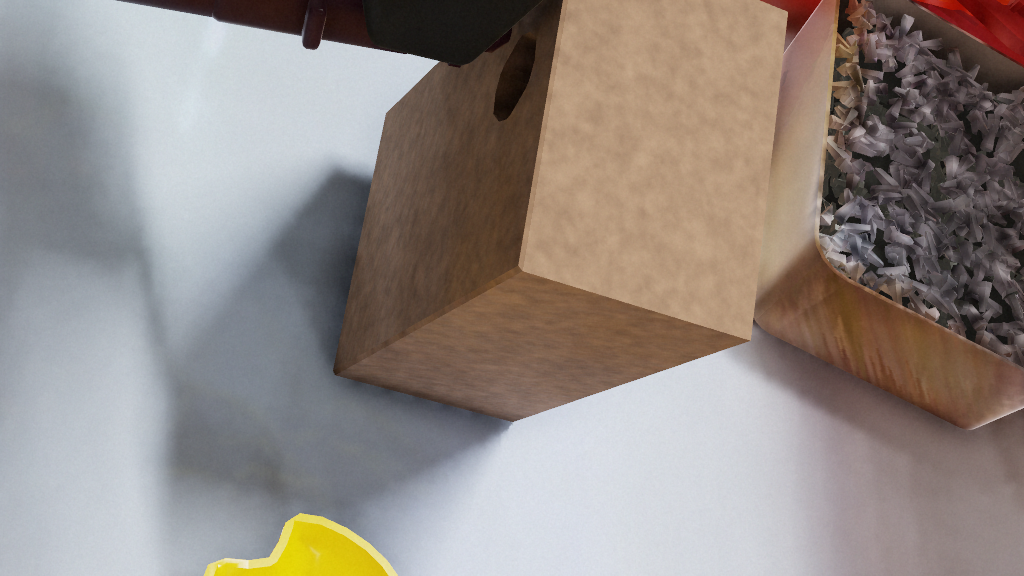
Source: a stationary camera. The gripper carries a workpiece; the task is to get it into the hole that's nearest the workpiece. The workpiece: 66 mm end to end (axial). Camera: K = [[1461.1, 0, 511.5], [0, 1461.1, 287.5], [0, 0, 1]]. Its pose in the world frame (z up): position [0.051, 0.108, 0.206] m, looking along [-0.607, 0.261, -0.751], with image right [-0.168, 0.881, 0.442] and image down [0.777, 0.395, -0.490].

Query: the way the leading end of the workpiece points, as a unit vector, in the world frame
[-0.22, 0.96, 0.16]
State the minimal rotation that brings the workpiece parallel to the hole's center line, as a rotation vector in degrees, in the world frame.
[-9, -1, -4]
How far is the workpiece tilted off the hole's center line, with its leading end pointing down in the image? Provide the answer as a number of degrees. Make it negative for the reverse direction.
-9
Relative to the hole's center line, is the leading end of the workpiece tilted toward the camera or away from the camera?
Toward
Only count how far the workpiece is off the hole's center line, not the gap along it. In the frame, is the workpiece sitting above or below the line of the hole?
Above
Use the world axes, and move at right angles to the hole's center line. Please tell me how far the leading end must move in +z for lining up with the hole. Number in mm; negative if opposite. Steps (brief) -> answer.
Move down in the image ≈ 5.2 mm, along [0.69, 0.11, -0.72]
Move away from the camera ≈ -0.7 mm, along [-0.71, -0.11, -0.70]
z: 5.2 × -0.72 + -0.7 × -0.7 = -3.3 mm
Final answer: -3.3
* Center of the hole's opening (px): [514, 76]
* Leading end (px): [509, 33]
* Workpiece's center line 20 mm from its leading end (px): [365, 7]
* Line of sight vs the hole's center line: 72°
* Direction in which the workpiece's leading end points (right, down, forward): [0.96, 0.13, 0.26]
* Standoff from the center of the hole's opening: 2.5 mm
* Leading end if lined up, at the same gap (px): [498, 71]
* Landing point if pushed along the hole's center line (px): [525, 39]
